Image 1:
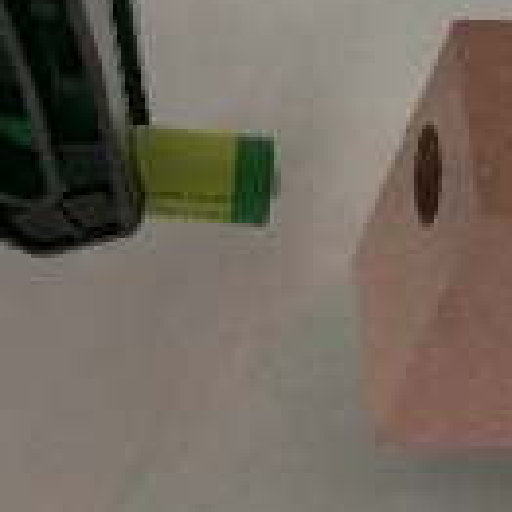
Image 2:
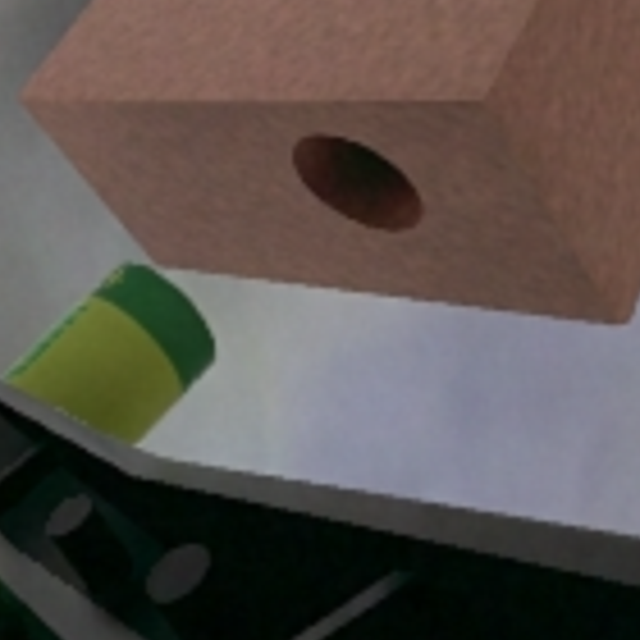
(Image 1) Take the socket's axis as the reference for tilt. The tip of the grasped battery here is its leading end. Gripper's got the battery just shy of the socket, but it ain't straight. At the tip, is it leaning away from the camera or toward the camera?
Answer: Toward

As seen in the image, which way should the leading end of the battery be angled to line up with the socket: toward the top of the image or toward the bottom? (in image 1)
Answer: top

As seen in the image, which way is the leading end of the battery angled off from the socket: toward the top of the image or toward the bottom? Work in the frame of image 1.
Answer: bottom

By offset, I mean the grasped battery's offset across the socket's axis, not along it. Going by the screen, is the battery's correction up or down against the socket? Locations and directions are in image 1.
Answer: The correction is up on the screen.

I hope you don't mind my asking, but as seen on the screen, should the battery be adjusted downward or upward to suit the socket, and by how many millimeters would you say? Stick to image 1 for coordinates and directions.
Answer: Upward, 1.2 mm

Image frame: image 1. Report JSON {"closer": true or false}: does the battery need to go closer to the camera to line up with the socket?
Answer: {"closer": true}

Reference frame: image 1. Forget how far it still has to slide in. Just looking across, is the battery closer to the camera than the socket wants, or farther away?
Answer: farther away

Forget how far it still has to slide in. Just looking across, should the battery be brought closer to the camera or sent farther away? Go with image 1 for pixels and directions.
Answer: closer
